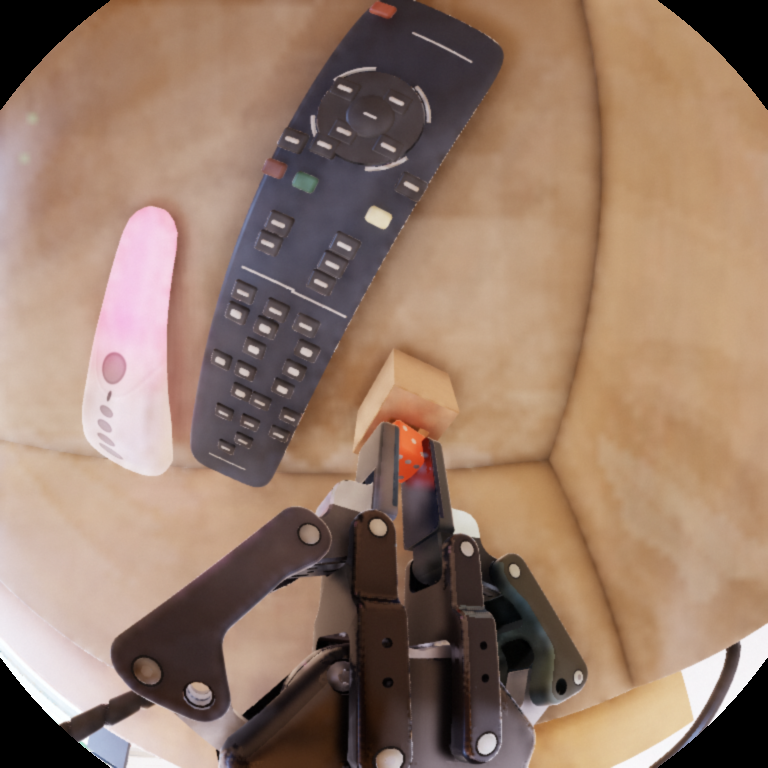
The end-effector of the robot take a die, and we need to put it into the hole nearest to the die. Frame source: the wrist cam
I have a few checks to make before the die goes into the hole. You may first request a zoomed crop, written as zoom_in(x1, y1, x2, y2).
zoom_in(340, 380, 460, 500)
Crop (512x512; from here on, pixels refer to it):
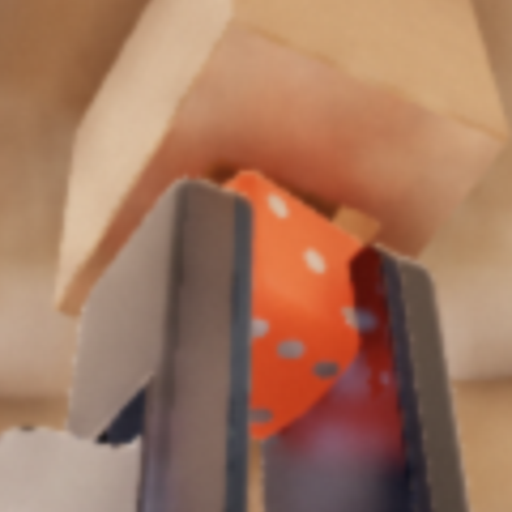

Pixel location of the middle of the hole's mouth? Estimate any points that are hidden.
(255, 254)

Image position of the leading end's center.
(252, 246)

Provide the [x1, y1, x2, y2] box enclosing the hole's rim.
[130, 153, 385, 342]

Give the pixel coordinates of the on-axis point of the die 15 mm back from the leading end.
(256, 370)

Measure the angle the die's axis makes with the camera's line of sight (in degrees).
45°

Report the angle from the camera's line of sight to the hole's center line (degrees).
42°

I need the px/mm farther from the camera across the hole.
7.9

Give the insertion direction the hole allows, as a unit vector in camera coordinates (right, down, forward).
[0.01, -0.53, 0.85]

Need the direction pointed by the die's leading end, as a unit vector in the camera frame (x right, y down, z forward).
[0.01, -0.58, 0.82]

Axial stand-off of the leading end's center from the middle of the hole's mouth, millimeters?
1.2 mm

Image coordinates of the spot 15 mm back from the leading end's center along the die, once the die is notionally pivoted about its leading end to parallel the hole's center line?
(256, 363)

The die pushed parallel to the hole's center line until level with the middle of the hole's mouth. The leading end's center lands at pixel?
(251, 238)

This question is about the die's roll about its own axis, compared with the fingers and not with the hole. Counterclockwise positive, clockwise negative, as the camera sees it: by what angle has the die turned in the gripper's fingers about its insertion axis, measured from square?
-13°

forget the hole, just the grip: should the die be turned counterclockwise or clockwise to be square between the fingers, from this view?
counterclockwise

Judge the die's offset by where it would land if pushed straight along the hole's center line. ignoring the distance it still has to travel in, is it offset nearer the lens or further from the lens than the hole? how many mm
nearer the lens, 2.0 mm

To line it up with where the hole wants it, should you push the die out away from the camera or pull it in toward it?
Push out

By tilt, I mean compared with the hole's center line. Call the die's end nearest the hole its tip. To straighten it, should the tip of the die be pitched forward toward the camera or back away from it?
The tip should be pitched back away from the camera.

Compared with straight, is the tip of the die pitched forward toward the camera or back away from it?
The tip is pitched forward toward the camera.

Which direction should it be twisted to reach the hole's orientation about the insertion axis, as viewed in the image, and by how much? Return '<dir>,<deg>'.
counterclockwise,14

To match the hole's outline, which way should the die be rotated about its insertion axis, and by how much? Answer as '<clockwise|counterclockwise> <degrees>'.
counterclockwise 14

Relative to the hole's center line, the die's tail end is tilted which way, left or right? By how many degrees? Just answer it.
0°
